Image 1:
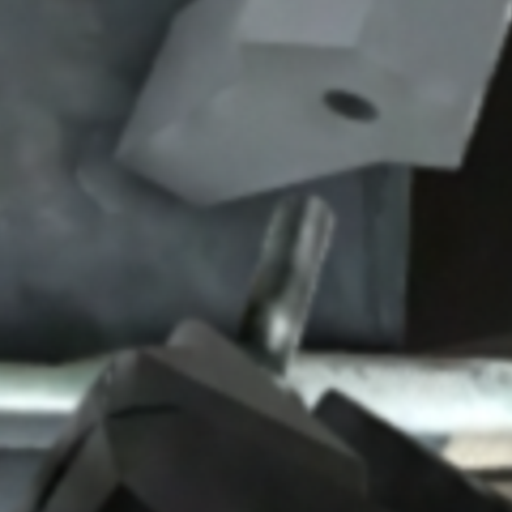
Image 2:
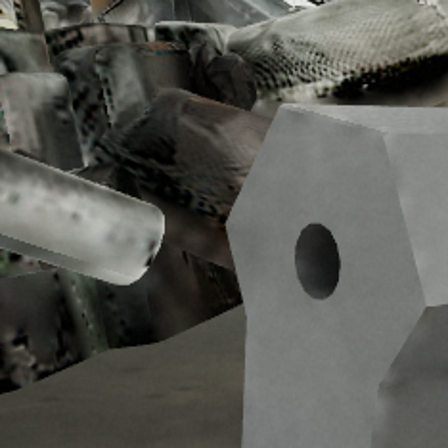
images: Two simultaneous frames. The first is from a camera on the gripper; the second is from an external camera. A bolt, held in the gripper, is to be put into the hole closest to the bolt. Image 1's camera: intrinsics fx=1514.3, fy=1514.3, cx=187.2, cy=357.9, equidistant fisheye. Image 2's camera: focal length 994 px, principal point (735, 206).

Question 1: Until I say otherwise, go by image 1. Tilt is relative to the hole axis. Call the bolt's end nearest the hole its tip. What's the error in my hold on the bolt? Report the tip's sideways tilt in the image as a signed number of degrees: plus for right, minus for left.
-3°

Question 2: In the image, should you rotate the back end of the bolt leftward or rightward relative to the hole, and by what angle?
Leftward, 3°

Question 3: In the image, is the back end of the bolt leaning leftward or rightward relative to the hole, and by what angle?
Rightward, 3°

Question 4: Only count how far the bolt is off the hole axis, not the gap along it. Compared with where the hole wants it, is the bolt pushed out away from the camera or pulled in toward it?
Pulled in

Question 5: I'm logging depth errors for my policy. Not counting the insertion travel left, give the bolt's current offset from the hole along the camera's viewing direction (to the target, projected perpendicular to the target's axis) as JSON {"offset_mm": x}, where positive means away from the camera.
{"offset_mm": -3.5}

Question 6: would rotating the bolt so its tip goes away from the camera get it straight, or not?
no

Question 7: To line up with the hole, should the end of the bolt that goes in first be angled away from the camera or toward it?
toward
